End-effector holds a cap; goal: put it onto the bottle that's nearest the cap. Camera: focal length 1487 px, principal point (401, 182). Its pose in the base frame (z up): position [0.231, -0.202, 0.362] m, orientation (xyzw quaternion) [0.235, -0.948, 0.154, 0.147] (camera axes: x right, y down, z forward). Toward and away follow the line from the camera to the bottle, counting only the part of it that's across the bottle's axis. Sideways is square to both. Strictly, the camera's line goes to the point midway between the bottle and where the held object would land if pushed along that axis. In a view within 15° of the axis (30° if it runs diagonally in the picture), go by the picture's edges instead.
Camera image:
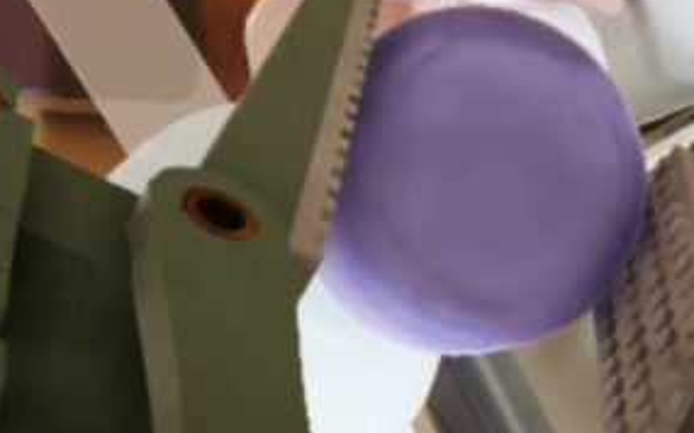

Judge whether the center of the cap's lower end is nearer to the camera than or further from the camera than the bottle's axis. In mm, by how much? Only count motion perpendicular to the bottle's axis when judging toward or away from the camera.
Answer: further, 4 mm
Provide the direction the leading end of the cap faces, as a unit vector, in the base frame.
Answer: [-0.07, -0.10, -0.99]
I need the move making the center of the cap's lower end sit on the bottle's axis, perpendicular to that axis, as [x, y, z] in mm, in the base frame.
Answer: [2.6, 3.4, 0.0]
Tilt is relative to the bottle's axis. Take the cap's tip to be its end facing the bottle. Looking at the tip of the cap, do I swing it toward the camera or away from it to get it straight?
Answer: Toward
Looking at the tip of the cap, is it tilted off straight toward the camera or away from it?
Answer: Away
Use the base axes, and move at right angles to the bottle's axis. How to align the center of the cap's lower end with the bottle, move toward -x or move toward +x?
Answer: +x
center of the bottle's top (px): (353, 245)
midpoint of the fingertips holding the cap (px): (487, 138)
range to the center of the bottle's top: 21.5 cm
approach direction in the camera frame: [-0.35, 0.22, 0.91]
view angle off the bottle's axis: 22°
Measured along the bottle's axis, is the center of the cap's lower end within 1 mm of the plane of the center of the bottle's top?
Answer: no
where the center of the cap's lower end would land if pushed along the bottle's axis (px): (378, 233)
